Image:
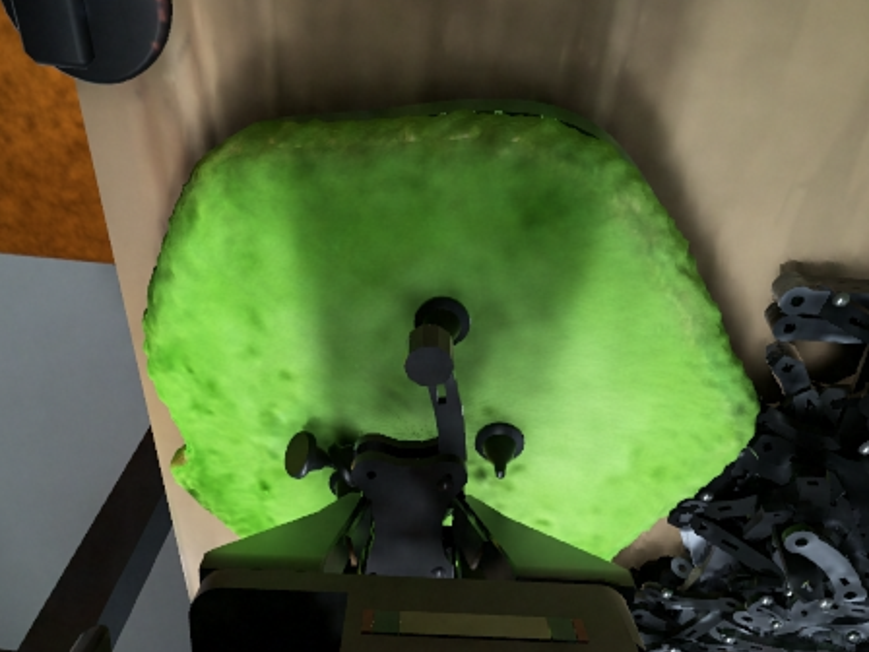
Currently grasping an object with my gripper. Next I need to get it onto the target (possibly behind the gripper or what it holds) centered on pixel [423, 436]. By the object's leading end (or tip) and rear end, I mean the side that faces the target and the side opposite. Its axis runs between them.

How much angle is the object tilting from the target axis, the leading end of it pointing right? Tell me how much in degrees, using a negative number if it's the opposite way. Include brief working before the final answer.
Leading end at (409, 502)
10 mm back along its center line: (408, 530)
If it were straight, that would be at (405, 530)
The difference has a component of 2.9 px right
At about 3.79 px/mm, that's 2.9 / 3.79 = 0.8 mm
Its rear end leans asin(0.8 / 10) = 5° that way, so its leading end points left
Answer: -5

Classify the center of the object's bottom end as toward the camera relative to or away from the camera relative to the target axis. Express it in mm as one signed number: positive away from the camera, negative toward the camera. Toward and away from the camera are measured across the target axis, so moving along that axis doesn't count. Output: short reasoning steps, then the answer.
Leading end at (409, 502), target at (423, 436)
Gap along the axis ≈ 36.9 mm
Pushed straight on, it lands at (421, 417)
Its miss has a component of 18.5 px toward the camera
Scale that way ≈ 2.39 px/mm
Offset = 18.5 / 2.39 = 7.7 mm
Answer: -7.7

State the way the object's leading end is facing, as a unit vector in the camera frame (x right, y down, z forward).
[0.01, -0.62, 0.79]

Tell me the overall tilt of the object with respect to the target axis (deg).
4
